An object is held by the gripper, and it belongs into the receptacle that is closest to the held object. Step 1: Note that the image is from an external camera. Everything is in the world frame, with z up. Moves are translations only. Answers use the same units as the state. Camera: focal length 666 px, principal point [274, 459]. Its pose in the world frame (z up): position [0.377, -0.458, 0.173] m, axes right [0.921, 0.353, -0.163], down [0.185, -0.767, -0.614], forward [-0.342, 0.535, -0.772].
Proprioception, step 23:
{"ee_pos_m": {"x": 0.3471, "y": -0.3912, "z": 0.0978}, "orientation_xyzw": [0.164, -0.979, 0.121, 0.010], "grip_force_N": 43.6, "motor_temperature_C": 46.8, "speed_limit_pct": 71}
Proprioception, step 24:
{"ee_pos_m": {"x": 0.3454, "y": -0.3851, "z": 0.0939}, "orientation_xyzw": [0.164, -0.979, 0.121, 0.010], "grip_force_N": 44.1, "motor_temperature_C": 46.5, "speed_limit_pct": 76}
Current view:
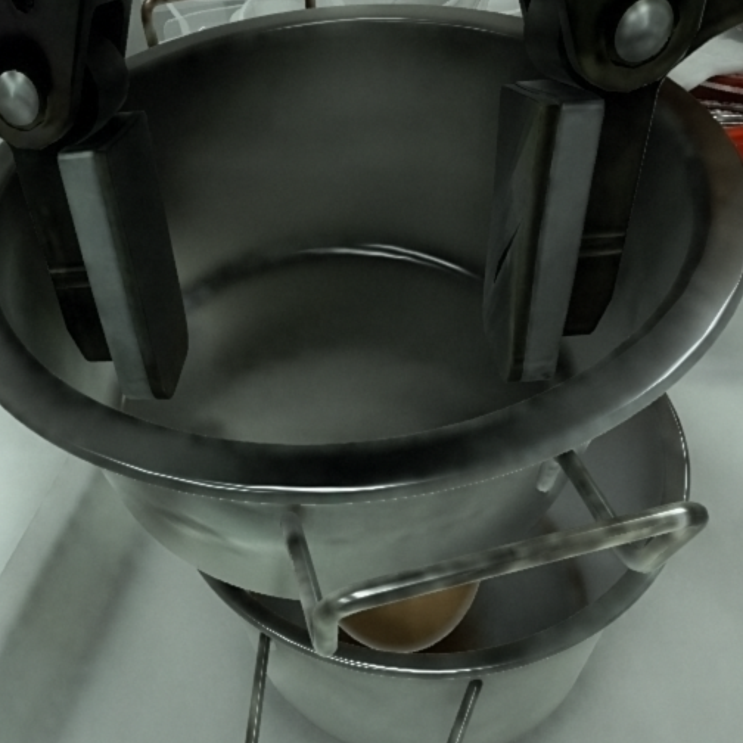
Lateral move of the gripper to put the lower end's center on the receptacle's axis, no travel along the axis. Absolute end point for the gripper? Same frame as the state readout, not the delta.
{"x": 0.3587, "y": -0.3822, "z": 0.0939}

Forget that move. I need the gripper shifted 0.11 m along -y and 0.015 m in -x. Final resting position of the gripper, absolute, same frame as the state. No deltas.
{"x": 0.3304, "y": -0.4951, "z": 0.0939}
